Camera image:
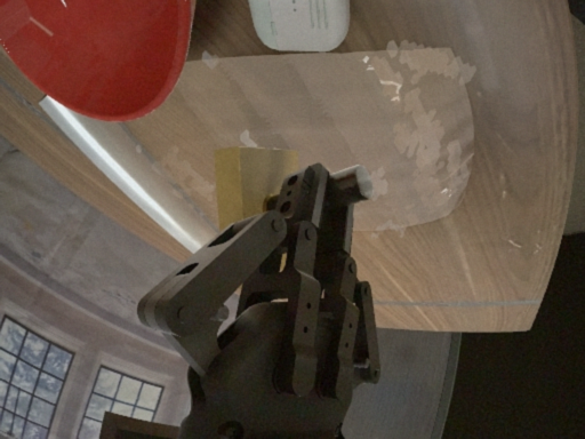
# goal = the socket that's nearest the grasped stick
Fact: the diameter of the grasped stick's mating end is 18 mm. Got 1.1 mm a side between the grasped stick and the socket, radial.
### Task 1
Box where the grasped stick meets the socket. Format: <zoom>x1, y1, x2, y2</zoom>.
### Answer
<zoom>250, 140, 390, 280</zoom>
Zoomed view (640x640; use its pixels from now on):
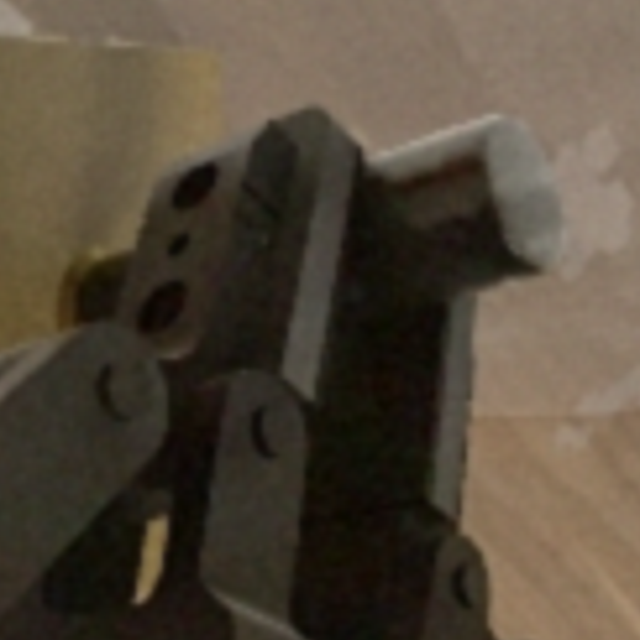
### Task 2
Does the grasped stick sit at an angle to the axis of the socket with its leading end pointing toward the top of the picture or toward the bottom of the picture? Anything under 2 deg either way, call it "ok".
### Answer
down
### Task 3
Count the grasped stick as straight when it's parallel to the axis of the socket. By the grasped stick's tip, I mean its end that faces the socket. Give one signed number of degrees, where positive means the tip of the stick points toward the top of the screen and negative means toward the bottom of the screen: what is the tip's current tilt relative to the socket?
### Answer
-14
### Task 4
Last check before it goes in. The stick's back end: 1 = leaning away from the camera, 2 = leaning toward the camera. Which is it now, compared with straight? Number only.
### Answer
2
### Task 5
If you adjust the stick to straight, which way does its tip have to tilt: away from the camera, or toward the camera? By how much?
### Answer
Toward the camera, 12 degrees
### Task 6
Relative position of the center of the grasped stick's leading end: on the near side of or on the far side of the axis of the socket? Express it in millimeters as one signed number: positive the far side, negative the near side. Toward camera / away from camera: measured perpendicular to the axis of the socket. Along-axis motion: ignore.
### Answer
0
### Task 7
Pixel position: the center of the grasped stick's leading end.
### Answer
(120, 321)
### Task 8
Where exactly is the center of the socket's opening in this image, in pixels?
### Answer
(97, 320)
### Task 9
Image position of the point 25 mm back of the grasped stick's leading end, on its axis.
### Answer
(265, 274)
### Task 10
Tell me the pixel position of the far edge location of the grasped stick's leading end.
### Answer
(164, 319)
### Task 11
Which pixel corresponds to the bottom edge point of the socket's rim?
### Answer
(95, 393)
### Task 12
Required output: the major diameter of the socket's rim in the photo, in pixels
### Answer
147 px
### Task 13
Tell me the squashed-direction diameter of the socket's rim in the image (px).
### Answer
80 px
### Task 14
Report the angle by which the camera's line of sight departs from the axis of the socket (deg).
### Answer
57 deg
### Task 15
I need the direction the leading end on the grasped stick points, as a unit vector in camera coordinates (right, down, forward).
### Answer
[-0.74, 0.21, 0.63]
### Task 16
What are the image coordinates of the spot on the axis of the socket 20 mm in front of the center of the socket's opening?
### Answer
(228, 323)
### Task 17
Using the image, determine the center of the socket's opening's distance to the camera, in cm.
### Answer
18.1 cm
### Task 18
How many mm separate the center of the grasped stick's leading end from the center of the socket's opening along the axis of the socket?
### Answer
4 mm
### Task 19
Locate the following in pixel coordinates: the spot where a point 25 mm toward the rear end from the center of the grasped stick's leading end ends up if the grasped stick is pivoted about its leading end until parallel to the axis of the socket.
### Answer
(290, 326)
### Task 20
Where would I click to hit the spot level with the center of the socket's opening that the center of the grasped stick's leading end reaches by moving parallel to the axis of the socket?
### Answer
(95, 321)
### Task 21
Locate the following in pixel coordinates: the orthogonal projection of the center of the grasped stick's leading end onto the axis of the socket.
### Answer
(122, 320)
